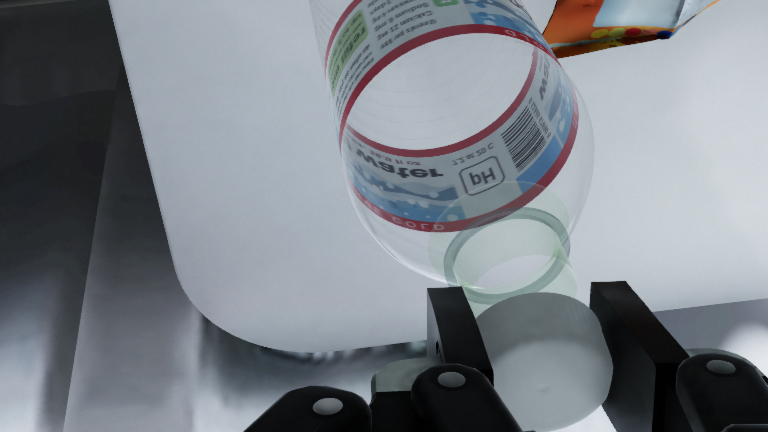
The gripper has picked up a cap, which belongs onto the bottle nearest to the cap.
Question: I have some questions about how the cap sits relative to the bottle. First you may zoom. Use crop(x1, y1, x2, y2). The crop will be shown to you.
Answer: crop(370, 122, 680, 432)
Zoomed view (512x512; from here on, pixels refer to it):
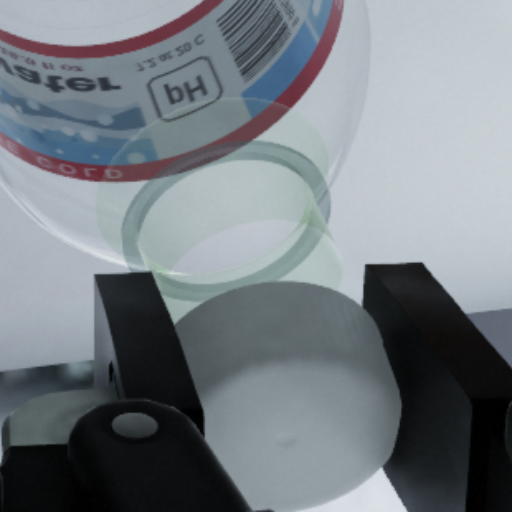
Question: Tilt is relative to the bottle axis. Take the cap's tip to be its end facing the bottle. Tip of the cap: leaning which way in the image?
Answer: Right
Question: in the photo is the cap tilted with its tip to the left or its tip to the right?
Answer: right
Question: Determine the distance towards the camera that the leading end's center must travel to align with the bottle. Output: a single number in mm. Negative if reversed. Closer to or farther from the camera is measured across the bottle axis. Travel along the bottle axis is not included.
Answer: -2.1
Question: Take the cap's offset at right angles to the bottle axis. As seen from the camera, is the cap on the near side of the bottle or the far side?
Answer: near
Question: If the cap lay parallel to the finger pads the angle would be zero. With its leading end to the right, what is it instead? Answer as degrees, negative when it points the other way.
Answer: 0
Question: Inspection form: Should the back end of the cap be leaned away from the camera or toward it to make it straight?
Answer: The back end should be leaned 7° away from the camera.
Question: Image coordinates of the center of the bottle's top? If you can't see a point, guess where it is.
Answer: (227, 229)
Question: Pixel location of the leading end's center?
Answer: (266, 369)
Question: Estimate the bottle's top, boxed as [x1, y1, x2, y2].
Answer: [122, 149, 332, 301]
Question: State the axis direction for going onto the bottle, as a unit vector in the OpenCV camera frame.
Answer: [-0.15, -0.65, 0.74]
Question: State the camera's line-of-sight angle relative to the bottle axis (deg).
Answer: 47 deg
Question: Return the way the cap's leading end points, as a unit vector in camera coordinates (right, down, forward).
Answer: [-0.05, -0.59, 0.81]
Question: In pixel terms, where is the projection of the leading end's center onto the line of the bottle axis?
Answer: (283, 374)
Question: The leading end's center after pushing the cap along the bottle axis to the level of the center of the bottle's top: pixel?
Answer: (212, 223)
